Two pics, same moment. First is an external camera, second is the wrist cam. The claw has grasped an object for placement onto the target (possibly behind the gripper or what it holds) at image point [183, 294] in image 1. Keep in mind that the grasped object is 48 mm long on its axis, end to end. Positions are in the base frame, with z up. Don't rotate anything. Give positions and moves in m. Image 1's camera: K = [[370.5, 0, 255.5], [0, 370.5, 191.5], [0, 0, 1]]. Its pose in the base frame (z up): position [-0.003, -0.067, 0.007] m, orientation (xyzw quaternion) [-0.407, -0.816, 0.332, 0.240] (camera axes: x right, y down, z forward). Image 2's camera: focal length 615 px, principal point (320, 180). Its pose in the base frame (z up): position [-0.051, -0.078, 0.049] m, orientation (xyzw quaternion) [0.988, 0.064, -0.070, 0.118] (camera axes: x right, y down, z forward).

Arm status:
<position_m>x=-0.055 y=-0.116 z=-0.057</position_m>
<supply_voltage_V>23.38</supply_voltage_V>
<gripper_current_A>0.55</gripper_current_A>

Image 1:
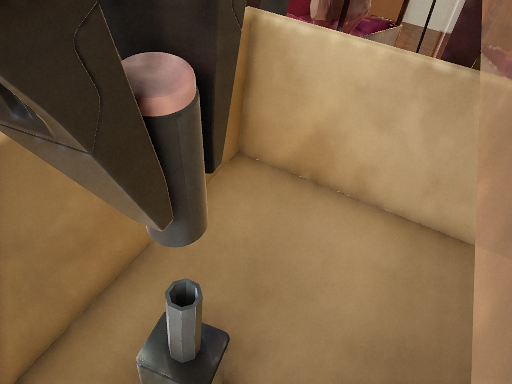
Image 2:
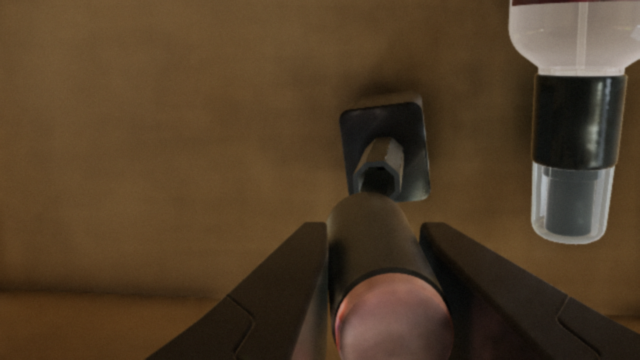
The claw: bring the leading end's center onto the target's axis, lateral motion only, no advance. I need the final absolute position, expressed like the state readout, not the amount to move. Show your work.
Now at x=-0.055 y=-0.116 z=-0.057
Move by x=-0.001 y=0.001 z=0.000
x: -0.055 - 0.001 = -0.056
y: -0.116 + 0.001 = -0.115
z: -0.057 + 0.000 = -0.057
So: x=-0.056 y=-0.115 z=-0.057
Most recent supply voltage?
23.38 V
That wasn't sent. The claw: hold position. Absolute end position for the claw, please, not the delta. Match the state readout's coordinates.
x=-0.055 y=-0.116 z=-0.057
